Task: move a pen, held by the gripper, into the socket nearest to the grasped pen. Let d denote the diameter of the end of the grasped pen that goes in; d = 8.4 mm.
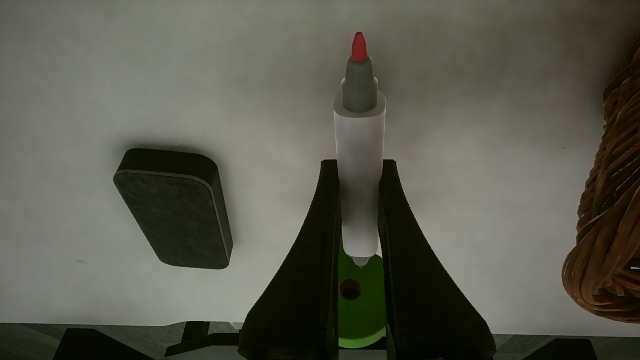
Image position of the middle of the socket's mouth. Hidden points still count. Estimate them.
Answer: [350, 288]

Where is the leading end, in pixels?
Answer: [360, 268]

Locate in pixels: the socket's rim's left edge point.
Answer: [339, 288]

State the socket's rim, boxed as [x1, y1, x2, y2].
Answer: [339, 278, 360, 299]

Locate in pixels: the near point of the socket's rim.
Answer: [350, 299]

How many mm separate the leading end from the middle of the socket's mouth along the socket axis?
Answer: 12.6 mm

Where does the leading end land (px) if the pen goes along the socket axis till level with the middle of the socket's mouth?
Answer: [360, 277]

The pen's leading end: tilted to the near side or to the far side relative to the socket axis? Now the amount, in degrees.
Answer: near side, 6°

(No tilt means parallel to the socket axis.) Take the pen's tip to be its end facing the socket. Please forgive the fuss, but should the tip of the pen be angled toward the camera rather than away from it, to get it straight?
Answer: No

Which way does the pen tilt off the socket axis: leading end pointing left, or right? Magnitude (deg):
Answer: 0°

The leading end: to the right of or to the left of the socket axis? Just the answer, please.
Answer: right

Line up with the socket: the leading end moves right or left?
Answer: left

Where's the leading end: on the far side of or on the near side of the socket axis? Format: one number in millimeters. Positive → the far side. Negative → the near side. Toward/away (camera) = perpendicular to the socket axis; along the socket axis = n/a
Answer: +6.2

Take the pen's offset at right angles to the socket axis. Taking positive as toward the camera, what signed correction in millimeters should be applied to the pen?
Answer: +6.2 mm
